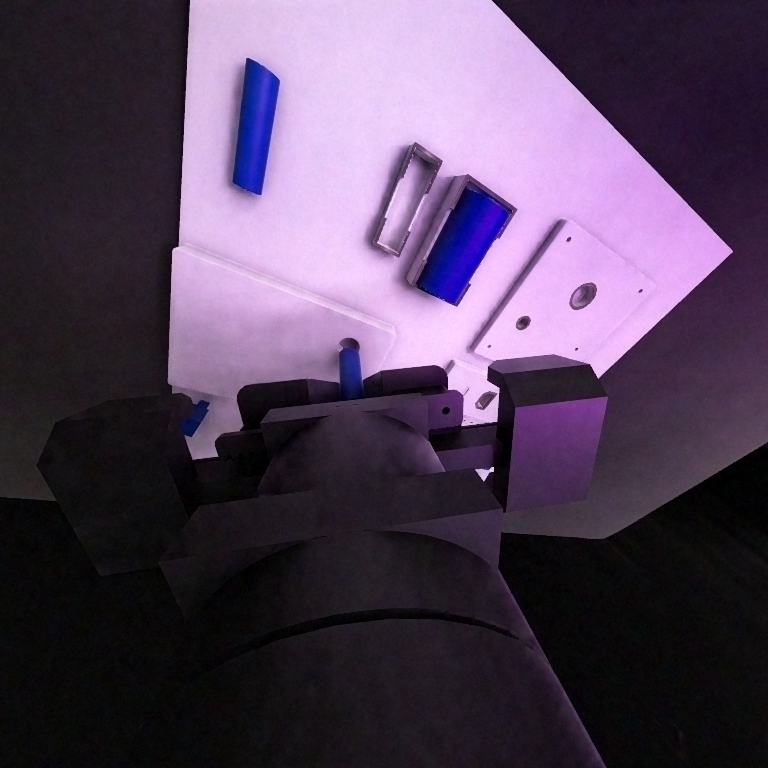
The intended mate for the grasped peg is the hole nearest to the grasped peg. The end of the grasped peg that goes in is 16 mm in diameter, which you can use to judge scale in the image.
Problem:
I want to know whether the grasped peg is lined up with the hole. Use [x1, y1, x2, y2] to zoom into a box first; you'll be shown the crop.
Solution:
[310, 310, 410, 410]
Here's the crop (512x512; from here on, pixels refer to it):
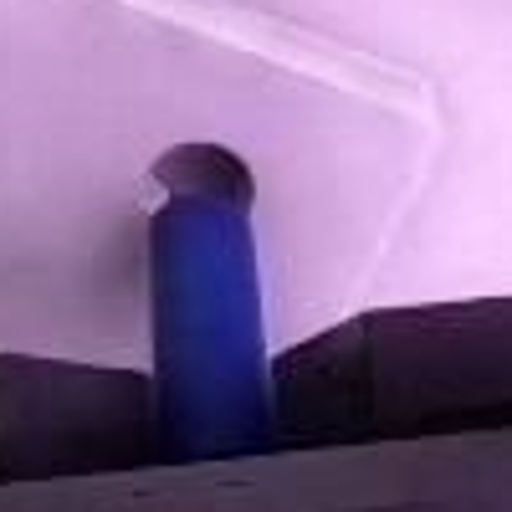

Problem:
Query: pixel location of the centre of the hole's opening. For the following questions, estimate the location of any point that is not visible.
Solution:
[198, 192]

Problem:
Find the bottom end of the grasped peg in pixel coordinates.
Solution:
[200, 232]

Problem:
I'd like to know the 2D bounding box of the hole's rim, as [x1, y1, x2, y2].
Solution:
[143, 142, 253, 240]

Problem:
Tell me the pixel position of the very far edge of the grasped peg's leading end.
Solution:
[201, 271]

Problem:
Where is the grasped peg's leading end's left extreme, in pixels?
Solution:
[145, 234]

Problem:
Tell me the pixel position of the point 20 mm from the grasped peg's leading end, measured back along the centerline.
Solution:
[207, 327]

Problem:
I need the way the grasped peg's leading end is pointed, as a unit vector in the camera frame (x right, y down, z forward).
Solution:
[-0.14, -0.74, 0.66]

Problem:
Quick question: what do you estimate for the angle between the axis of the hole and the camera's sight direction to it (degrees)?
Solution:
28

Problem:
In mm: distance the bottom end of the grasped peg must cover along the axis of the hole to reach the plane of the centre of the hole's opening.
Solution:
8 mm

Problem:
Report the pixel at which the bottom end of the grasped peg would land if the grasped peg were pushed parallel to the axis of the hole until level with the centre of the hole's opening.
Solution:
[198, 207]

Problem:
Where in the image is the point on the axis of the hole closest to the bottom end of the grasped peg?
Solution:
[200, 217]

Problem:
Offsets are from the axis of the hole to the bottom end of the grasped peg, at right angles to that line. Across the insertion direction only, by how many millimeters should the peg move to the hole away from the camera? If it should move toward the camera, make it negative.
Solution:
-3 mm

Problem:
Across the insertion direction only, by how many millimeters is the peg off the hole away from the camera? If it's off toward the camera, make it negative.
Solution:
+3 mm

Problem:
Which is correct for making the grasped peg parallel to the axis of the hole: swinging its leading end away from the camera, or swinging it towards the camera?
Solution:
Away

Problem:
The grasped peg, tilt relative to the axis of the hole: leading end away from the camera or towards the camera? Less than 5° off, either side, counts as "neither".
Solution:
Towards
